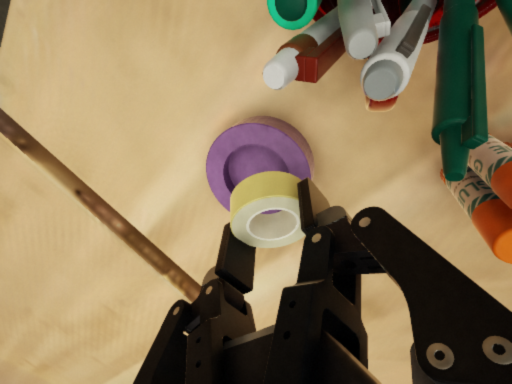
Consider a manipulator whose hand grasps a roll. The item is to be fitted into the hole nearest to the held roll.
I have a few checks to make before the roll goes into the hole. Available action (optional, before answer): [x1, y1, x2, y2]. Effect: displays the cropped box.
[180, 70, 420, 310]
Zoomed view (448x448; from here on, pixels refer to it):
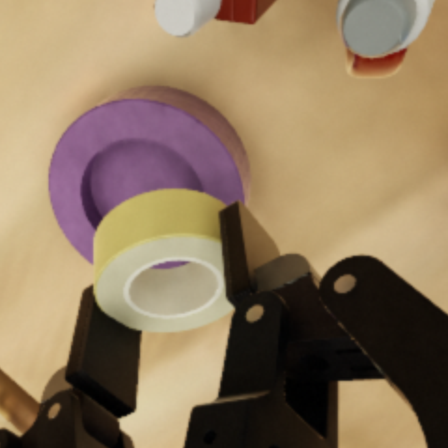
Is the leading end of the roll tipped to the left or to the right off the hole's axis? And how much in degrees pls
20° left
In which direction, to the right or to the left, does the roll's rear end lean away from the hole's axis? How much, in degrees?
20° right
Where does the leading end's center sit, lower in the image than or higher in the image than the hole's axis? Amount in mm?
6.9 mm higher
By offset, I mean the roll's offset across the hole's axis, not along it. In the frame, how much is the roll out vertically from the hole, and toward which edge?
6.9 mm, toward the top edge
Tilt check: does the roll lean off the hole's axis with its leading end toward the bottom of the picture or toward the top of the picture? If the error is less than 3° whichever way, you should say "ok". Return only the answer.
Up
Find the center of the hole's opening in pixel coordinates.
(141, 201)
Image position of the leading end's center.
(166, 242)
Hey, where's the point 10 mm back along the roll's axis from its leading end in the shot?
(170, 267)
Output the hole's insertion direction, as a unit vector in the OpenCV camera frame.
[0.28, -0.44, 0.85]
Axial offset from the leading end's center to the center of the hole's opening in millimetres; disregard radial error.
41.8 mm
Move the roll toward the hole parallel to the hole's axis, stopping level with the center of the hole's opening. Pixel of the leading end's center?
(193, 190)
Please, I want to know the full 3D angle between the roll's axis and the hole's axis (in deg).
28
